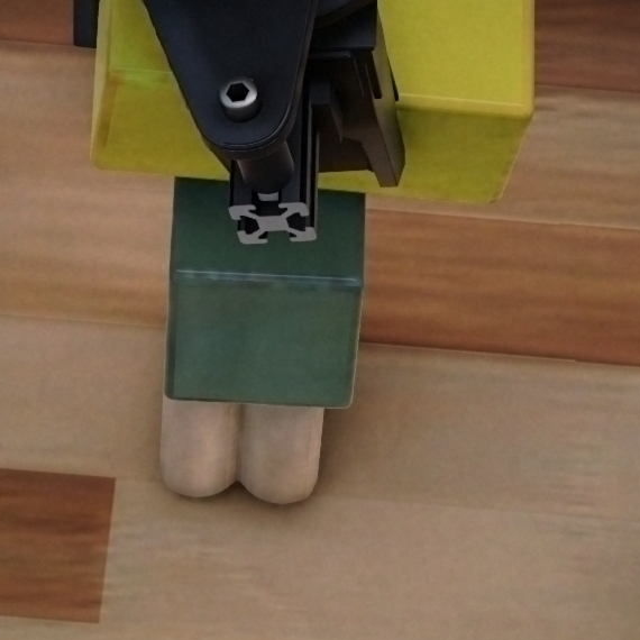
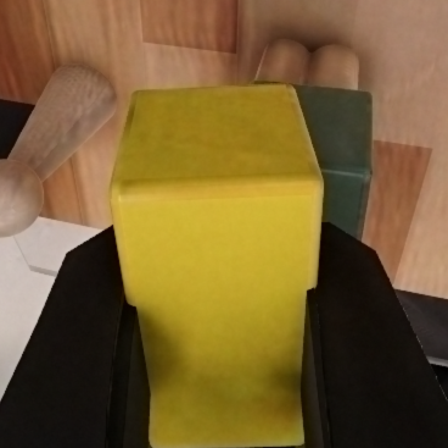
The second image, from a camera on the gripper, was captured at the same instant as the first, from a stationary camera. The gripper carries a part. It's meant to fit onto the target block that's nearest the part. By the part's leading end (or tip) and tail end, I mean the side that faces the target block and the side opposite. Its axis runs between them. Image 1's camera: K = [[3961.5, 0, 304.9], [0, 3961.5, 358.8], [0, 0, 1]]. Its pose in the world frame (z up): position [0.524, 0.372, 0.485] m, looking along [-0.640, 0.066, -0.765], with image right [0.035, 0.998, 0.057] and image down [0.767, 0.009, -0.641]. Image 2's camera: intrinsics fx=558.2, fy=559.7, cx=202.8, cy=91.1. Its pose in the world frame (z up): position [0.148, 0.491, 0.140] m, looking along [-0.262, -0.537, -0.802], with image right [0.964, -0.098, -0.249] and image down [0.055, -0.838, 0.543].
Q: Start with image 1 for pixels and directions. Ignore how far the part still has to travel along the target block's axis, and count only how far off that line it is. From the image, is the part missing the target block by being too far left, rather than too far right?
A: No
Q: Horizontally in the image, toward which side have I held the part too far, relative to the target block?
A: The right.
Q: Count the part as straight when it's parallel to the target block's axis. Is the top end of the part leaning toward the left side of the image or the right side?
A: Right side
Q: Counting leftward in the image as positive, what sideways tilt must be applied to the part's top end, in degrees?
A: 5.4°
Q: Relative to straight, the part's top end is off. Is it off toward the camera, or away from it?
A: toward
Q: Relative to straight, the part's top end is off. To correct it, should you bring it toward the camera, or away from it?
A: away
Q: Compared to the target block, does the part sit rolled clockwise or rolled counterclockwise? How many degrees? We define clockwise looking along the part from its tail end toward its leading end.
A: counterclockwise, 1.4°
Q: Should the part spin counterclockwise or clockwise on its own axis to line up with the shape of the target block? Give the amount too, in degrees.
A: clockwise, 1.4°
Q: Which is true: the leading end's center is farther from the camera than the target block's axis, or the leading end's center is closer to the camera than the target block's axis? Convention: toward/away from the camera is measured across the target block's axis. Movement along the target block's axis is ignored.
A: farther
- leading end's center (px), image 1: [298, 104]
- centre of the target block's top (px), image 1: [269, 206]
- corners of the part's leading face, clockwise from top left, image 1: [98, 1], [500, 38], [499, 209], [88, 173]
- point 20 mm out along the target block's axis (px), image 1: [276, 111]
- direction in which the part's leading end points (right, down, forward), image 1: [-0.13, 0.42, 0.90]
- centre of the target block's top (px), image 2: [292, 215]
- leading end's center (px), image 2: [218, 216]
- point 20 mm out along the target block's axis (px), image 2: [279, 296]
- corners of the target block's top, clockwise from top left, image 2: [222, 152], [374, 173], [357, 273], [225, 249]
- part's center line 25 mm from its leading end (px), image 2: [222, 321]
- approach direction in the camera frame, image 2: [0.25, -0.54, 0.80]
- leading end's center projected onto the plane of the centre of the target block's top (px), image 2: [225, 192]
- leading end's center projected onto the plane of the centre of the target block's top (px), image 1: [295, 136]
